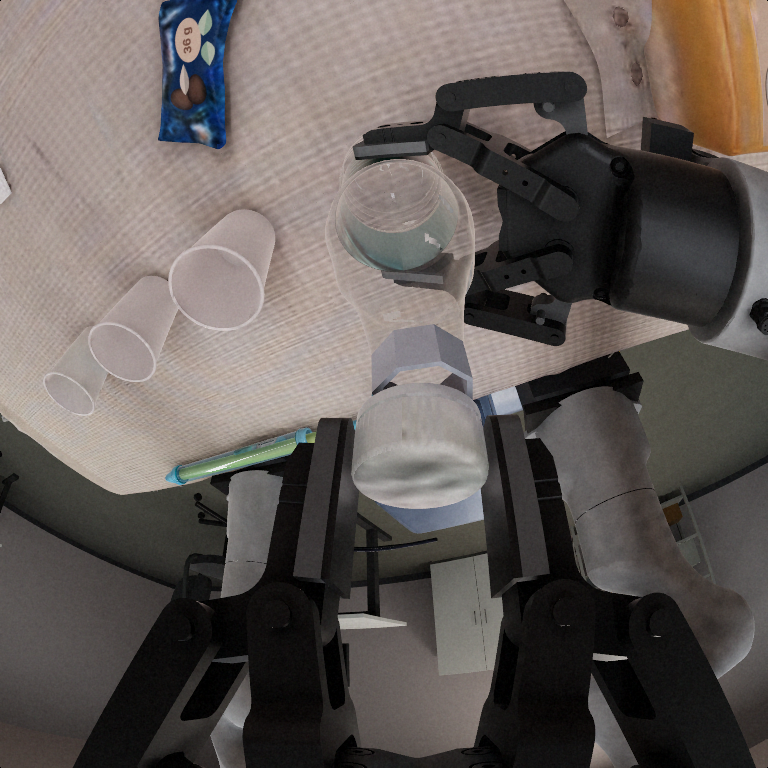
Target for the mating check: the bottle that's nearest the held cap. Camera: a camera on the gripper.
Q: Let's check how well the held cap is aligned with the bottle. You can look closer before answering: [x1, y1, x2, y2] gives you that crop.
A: [300, 310, 530, 540]
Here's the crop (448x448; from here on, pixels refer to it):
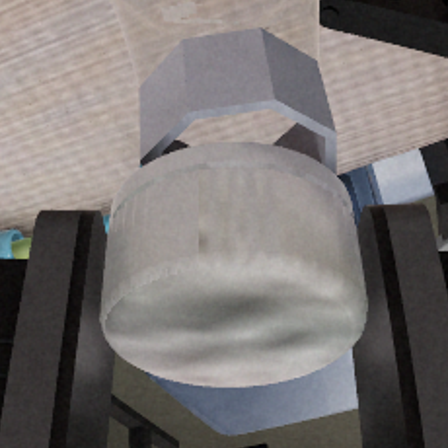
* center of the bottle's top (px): (242, 173)
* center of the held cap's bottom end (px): (231, 222)
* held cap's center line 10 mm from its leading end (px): (233, 288)
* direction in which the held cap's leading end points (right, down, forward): [0.03, -0.74, 0.67]
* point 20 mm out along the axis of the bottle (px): (260, 311)
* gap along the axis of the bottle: 4 mm
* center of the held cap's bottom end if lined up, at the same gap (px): (245, 196)
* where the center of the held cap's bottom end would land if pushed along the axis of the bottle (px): (229, 199)
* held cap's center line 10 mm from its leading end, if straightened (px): (238, 288)
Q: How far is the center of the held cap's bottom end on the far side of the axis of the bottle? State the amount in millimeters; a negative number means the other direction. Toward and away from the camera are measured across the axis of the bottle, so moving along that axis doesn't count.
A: +5
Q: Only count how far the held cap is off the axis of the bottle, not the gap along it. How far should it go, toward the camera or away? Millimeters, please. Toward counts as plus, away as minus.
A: +5 mm
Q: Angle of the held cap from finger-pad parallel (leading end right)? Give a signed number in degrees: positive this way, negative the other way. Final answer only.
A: -0.1
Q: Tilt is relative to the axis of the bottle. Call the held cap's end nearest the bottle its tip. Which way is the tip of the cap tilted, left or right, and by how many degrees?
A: Right, 3.9 degrees
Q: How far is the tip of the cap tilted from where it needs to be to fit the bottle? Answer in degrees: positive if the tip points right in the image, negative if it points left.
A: +3.9°
